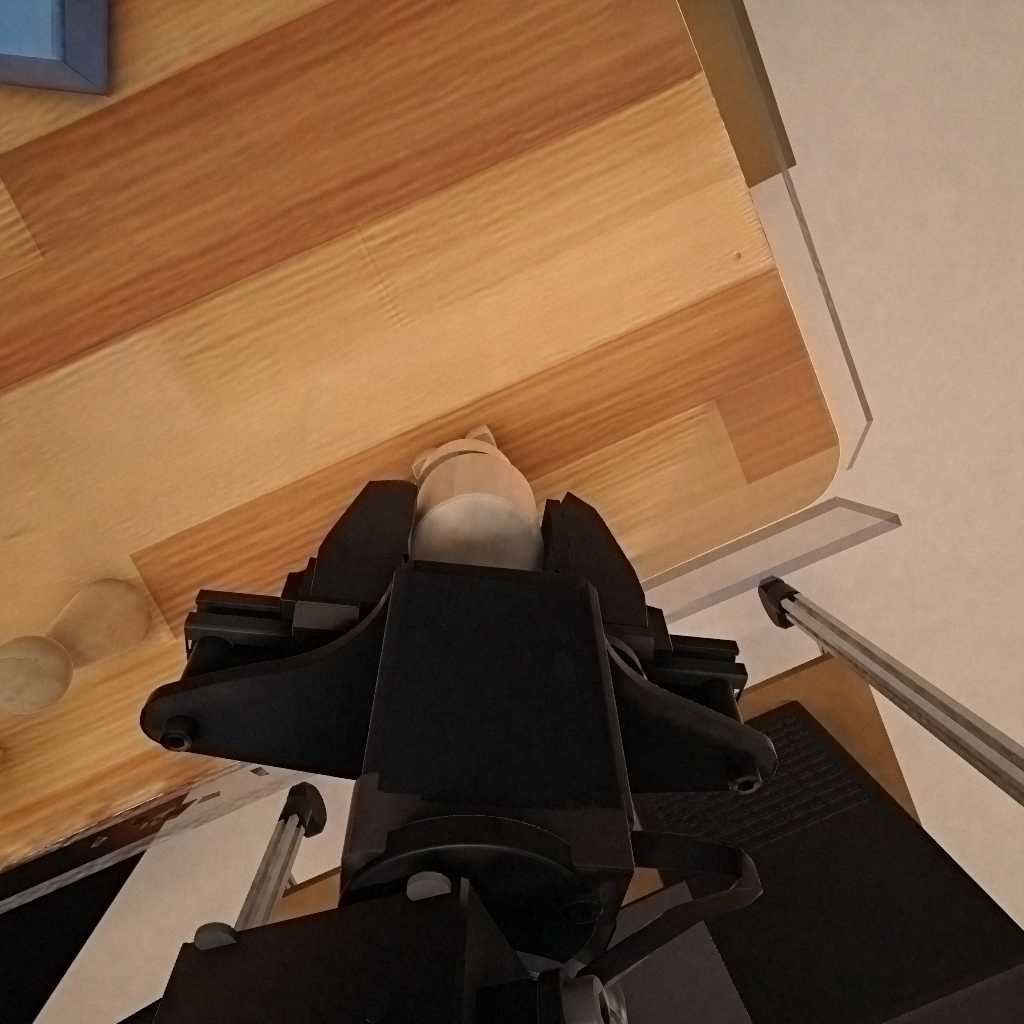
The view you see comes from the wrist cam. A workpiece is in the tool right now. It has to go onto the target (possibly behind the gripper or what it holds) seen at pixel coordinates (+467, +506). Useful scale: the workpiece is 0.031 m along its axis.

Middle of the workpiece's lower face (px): (475,508)
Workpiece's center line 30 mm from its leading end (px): (476,557)
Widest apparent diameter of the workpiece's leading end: 118 px
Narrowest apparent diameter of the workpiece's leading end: 110 px
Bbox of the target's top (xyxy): [410, 449, 524, 561]
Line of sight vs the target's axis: 10°
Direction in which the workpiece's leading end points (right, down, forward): [-0.05, -0.35, 0.94]
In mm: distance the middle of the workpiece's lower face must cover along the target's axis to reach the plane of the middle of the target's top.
Unclear when looking along the axis: roughly 0 to 8 mm. A look from the side would settle it.
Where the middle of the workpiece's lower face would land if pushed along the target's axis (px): (475,504)
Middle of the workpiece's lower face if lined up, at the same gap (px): (467,510)
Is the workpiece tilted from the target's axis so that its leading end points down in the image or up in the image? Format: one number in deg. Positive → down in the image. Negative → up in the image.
-10
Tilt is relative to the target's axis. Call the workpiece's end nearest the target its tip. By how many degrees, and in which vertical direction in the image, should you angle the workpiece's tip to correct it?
10° down
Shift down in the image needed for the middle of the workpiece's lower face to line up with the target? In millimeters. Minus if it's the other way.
0
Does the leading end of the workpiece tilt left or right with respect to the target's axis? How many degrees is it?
0°
